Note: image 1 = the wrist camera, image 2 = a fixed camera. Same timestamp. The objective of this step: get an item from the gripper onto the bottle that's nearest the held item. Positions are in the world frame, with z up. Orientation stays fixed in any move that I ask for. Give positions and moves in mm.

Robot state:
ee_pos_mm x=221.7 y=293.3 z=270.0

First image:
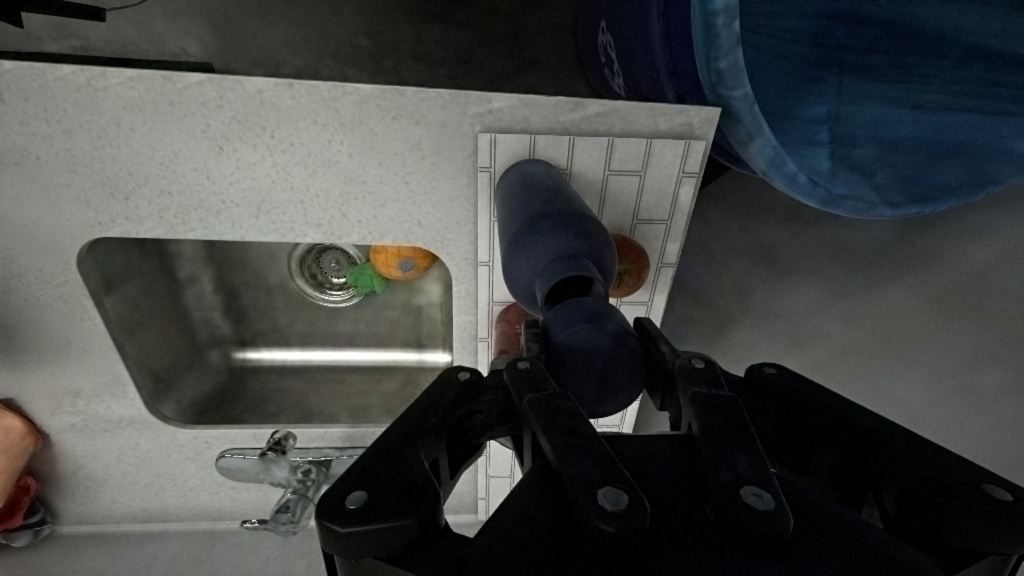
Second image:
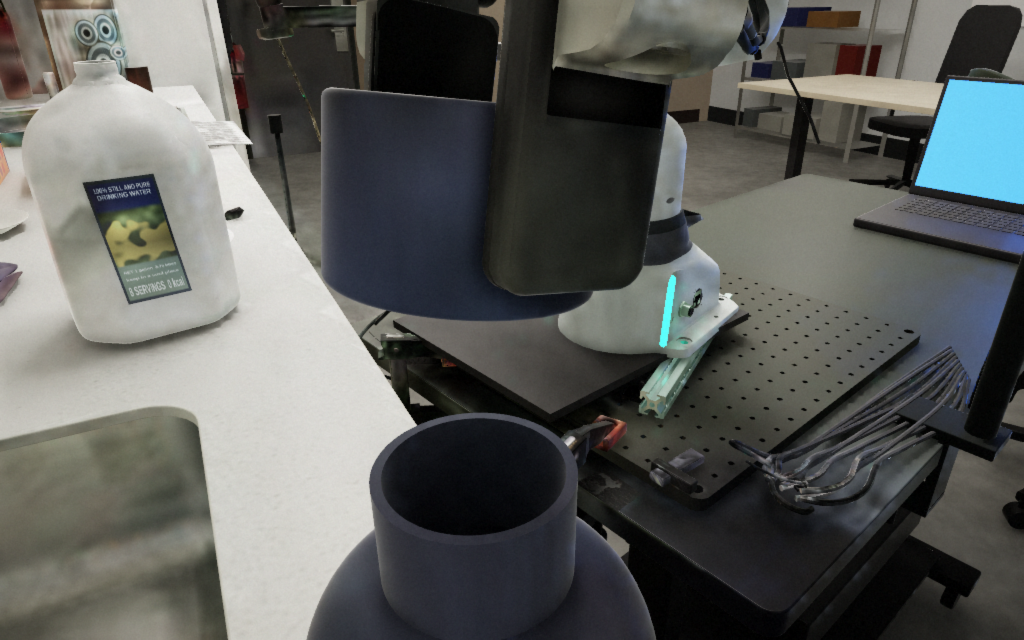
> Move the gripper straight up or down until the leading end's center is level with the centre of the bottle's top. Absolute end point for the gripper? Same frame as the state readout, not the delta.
x=221.7 y=293.3 z=235.8

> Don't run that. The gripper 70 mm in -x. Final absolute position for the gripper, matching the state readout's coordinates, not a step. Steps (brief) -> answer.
Now at x=221.7 y=293.3 z=270.0
Move by x=-70.0 y=0.0 z=0.0
x: 221.7 - 70.0 = 151.7
y: 293.3 + 0.0 = 293.3
z: 270.0 + 0.0 = 270.0
Answer: x=151.7 y=293.3 z=270.0
